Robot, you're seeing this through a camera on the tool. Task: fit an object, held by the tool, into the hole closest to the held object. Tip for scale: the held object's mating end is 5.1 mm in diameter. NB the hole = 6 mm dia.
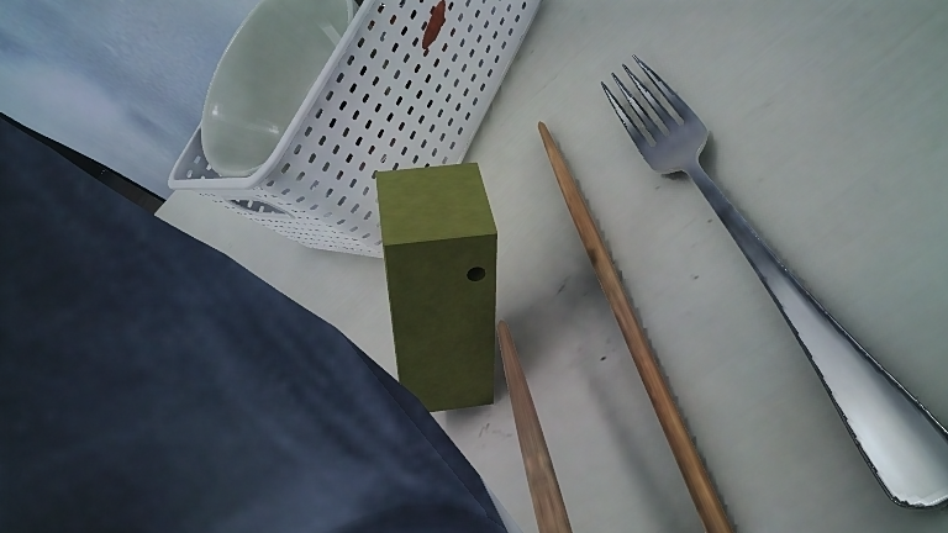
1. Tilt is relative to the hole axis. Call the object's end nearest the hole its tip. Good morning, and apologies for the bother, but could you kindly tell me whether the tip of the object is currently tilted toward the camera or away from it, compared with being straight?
Away
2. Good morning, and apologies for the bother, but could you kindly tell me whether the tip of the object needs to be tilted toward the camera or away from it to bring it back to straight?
Toward
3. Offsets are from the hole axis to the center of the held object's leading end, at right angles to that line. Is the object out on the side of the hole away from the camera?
Yes
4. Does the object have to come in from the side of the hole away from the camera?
Yes
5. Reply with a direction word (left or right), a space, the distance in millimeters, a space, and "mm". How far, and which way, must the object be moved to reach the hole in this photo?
left 4.0 mm
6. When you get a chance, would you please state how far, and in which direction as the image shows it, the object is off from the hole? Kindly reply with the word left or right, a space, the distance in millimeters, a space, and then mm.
right 4.0 mm
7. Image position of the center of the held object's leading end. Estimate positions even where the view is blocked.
x=501, y=321
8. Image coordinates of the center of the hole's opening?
x=476, y=274
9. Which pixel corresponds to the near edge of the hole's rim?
x=474, y=267
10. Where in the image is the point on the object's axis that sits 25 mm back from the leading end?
x=513, y=369
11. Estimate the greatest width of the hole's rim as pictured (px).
19 px
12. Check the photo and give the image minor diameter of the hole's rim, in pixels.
14 px
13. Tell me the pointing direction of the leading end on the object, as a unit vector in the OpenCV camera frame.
[-0.11, -0.50, 0.86]
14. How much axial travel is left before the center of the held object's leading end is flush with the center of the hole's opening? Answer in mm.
8.4 mm
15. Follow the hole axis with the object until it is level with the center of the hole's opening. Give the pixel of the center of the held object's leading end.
x=496, y=303
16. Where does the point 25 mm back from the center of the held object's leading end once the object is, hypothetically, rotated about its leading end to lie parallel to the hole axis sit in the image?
x=516, y=382
